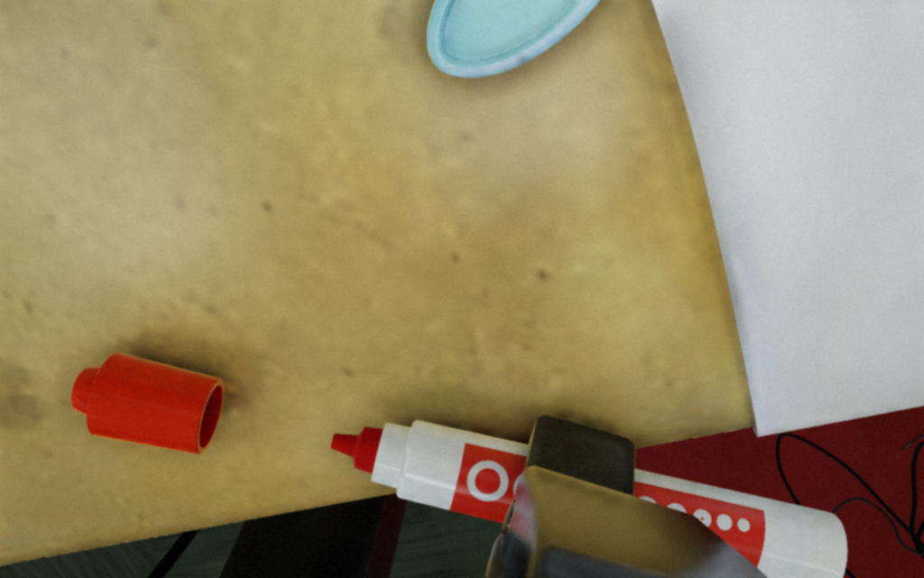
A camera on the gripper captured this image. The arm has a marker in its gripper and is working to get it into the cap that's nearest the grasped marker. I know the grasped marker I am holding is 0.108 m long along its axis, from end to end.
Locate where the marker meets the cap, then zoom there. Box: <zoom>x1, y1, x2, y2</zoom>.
<zoom>80, 178, 480, 578</zoom>
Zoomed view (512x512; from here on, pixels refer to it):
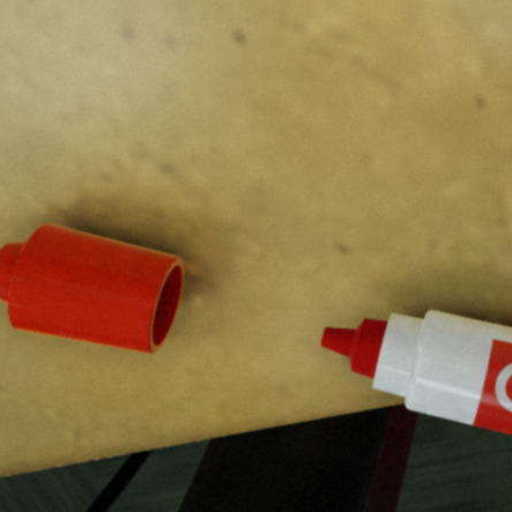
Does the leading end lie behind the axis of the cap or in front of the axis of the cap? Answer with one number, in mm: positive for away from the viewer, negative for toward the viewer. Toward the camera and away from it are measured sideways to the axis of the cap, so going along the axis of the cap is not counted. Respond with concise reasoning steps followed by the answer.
Leading end at [323, 336], cap at [167, 305]
Gap along the axis ≈ 26.7 mm
Pushed straight in, it lands at [165, 302]
Its miss has a component of 3.1 px toward the viewer
Scale that way ≈ 1.49 px/mm
Offset = 3.1 / 1.49 = 2.1 mm
Answer: -2.1
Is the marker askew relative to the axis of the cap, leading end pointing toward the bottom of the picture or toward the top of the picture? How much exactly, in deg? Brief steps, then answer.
Leading end at [323, 336]
30 mm back along its center line: [499, 377]
If it were straight, that would be at [500, 375]
The difference has a component of 2.8 px toward the bottom of the picture
At about 6.17 px/mm, that's 2.8 / 6.17 = 0.5 mm
Its tail end leans asin(0.5 / 30) = 1° that way, so its leading end points toward the top of the picture
Answer: 1° up
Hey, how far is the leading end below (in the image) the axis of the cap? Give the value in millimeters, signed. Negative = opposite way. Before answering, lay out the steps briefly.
Leading end at [323, 336], cap at [167, 305]
Gap along the axis ≈ 26.7 mm
Pushed straight in, it lands at [165, 302]
Its miss has a component of 2.3 px toward the top of the picture
Scale that way ≈ 6.16 px/mm
Offset = 2.3 / 6.16 = 0.4 mm
Answer: -0.4
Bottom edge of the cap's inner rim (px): [156, 345]
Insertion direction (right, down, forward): [-0.98, -0.21, -0.01]
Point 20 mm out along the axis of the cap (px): [284, 330]
